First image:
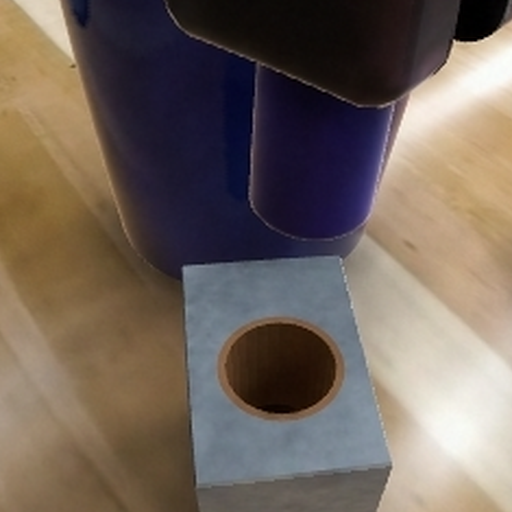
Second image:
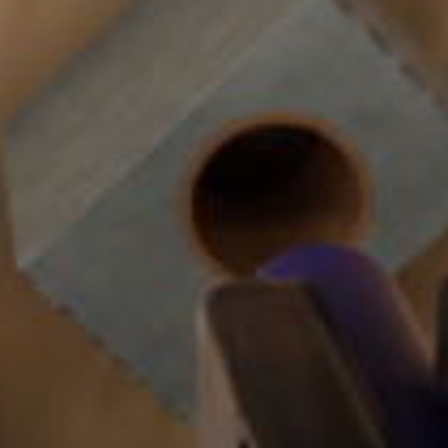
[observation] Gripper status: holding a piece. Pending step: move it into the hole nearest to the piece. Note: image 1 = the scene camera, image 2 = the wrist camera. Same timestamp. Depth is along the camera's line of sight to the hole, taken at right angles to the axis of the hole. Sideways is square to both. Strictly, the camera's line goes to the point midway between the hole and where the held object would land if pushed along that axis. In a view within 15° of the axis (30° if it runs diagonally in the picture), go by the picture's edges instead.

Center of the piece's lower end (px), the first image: [310, 201]
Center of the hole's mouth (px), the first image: [280, 366]
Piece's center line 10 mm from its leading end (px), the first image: [321, 118]
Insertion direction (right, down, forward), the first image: [-0.12, 0.60, 0.79]
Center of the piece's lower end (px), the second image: [320, 315]
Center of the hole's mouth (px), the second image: [276, 203]
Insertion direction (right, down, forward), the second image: [0.00, -0.30, 0.95]
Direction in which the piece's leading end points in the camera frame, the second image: [0.02, -0.28, 0.96]
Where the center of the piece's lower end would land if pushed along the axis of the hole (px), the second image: [266, 184]
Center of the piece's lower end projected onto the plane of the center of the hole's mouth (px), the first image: [296, 368]
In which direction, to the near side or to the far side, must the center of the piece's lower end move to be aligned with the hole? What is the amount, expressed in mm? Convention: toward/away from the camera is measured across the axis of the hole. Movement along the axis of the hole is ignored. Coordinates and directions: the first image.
0 mm
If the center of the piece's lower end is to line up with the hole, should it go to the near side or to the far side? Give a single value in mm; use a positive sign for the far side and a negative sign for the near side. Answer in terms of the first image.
0
